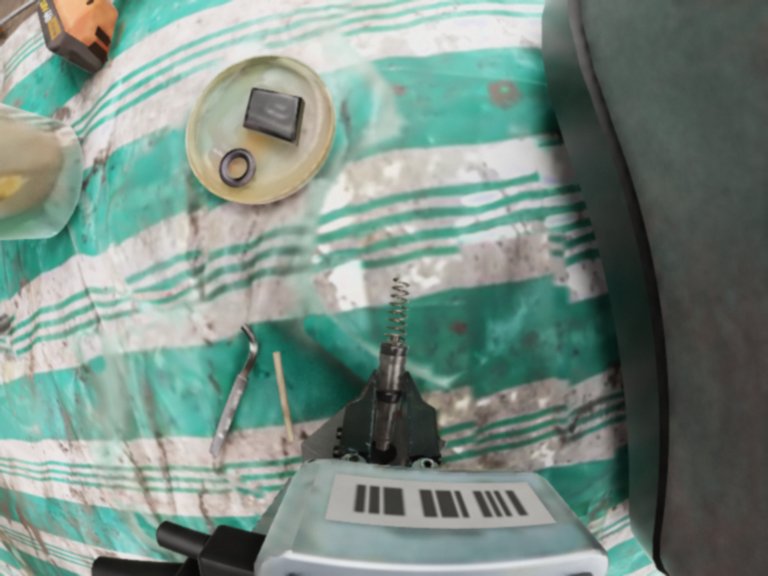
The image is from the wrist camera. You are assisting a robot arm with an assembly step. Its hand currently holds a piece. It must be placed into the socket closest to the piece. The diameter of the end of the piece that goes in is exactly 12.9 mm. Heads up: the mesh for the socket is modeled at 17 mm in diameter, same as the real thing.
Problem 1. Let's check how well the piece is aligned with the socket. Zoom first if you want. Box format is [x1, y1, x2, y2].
[340, 390, 460, 510]
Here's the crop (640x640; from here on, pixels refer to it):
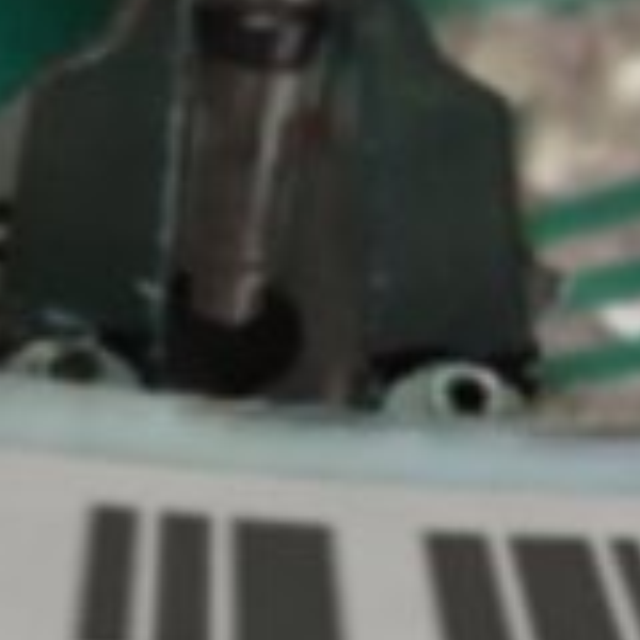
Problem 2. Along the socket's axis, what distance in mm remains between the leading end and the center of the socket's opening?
3 mm
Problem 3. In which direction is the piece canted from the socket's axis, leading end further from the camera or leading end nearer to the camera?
nearer
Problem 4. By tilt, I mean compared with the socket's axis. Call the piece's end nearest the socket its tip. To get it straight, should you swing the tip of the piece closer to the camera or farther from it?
farther
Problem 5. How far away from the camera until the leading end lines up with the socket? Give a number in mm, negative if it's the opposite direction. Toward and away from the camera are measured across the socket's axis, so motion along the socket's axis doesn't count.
0
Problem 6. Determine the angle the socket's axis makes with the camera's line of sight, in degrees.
40°
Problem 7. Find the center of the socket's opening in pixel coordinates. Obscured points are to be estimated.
(218, 329)
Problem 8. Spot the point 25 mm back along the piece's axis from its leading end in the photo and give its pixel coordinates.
(253, 74)
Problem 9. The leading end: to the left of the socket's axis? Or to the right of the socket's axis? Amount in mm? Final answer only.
0 mm
